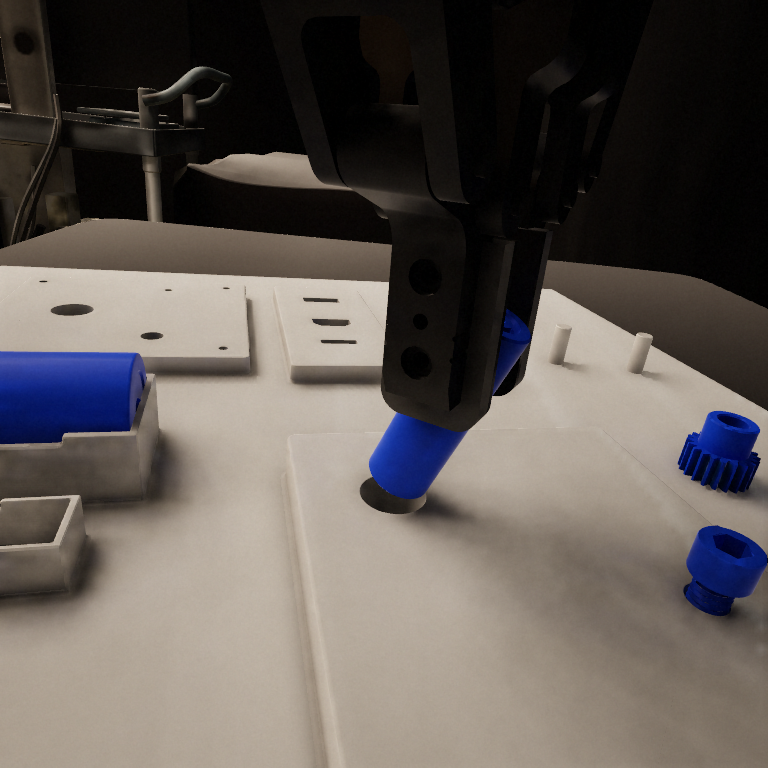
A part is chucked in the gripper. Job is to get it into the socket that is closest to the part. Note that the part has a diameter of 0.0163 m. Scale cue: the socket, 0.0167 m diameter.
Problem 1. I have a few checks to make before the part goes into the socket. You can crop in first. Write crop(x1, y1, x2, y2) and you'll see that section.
crop(330, 370, 500, 540)
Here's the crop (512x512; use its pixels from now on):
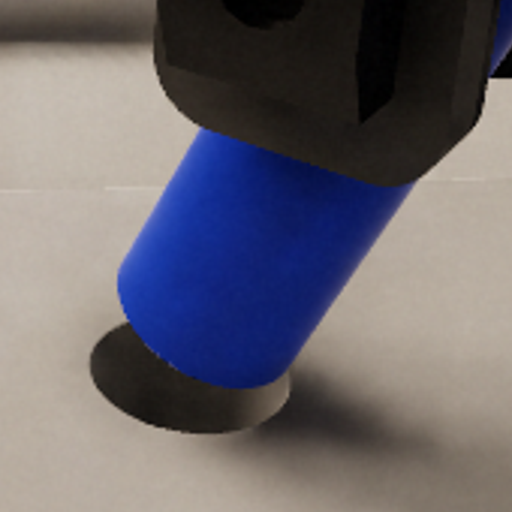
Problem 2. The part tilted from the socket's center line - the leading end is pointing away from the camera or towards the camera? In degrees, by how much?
9° away
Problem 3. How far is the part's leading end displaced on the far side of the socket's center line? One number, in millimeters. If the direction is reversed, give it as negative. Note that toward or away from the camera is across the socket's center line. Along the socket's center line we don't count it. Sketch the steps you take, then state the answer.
Leading end at (204, 314), socket at (190, 370)
Gap along the axis ≈ 5.7 mm
Pushed straight in, it lands at (197, 371)
Its miss has a component of 0.2 px towards the camera
Scale that way ≈ 6.87 px/mm
Offset = 0.2 / 6.87 = 0.0 mm
Answer: 0.0
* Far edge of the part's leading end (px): (217, 254)
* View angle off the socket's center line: 55°
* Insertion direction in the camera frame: [-0.10, 0.91, 0.41]
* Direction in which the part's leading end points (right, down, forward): [-0.41, 0.75, 0.53]
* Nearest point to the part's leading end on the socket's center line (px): (197, 313)
